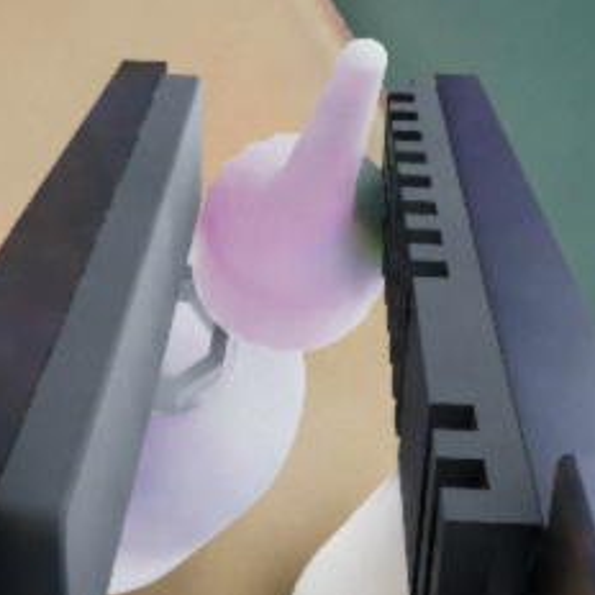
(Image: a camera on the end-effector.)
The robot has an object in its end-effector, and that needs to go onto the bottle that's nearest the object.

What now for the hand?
Move the object 9.5 mm left and 6.1 mm closer to the camera. Then guide it straight on.
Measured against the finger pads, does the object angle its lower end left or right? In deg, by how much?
8° left
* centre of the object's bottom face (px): x=284, y=265
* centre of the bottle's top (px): x=161, y=323
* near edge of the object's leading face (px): x=267, y=355
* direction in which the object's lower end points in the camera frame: [-0.16, 0.44, 0.88]
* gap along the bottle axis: 4.1 mm
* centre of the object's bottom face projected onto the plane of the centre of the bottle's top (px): x=278, y=282
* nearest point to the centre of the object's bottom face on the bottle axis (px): x=162, y=307
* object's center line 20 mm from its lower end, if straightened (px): x=317, y=164
